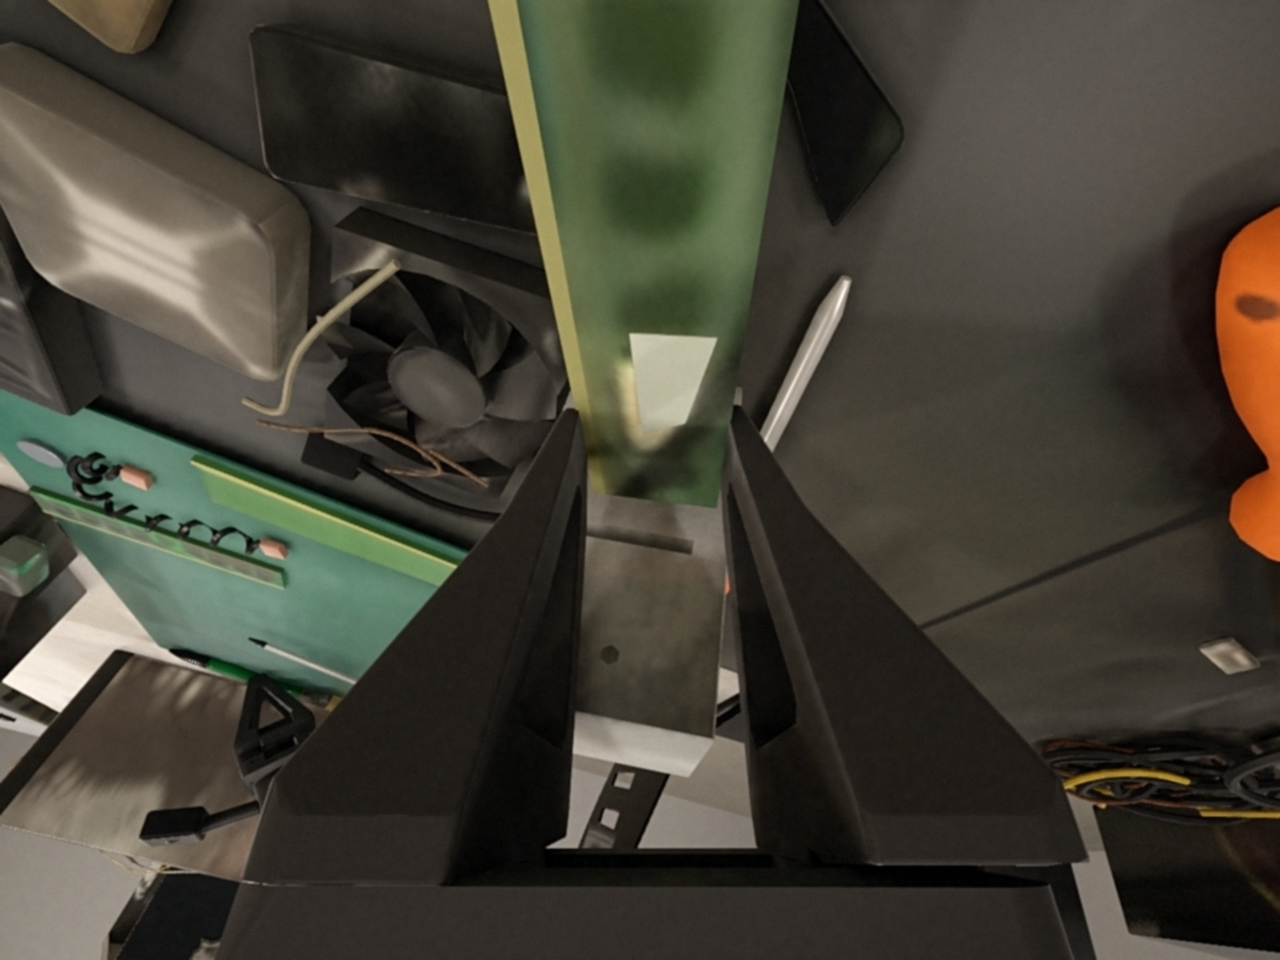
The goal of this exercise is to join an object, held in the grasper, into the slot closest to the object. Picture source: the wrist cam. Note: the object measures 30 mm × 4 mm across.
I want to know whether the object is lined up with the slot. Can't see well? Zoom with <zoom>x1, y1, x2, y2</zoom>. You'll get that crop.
<zoom>340, 30, 1100, 790</zoom>
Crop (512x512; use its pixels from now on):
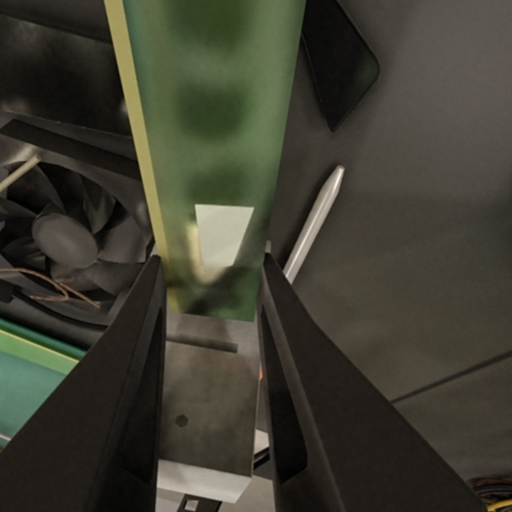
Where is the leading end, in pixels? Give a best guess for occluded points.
(212, 312)
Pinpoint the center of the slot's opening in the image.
(198, 341)
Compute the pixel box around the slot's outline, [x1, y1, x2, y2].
[158, 329, 238, 354]
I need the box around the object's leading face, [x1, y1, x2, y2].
[170, 303, 254, 322]
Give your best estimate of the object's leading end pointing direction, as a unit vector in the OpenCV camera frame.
[0.04, 0.54, 0.84]
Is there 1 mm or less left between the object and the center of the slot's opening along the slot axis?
no
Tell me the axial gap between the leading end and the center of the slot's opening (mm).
15
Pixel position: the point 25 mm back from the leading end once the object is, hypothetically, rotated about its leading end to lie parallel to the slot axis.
(219, 264)
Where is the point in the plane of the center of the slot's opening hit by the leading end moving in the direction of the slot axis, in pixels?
(209, 335)
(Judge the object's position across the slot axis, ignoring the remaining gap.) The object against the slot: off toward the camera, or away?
away
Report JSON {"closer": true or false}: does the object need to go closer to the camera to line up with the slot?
{"closer": true}
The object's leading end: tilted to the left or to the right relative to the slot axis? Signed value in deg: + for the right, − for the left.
5
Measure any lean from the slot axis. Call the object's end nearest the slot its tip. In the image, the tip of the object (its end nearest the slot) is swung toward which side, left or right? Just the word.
right
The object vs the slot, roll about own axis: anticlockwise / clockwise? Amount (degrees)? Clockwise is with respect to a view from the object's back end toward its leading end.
0 degrees
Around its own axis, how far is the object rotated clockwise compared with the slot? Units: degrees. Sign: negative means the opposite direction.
0
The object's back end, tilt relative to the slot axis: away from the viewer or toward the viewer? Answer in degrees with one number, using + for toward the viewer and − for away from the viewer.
6
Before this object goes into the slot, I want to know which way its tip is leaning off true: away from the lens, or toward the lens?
Away from the lens
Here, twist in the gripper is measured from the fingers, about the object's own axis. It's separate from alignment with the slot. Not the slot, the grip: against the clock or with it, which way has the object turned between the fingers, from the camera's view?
with
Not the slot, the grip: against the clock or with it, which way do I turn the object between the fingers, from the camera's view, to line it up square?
against
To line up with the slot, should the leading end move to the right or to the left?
left
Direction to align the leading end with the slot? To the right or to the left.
left
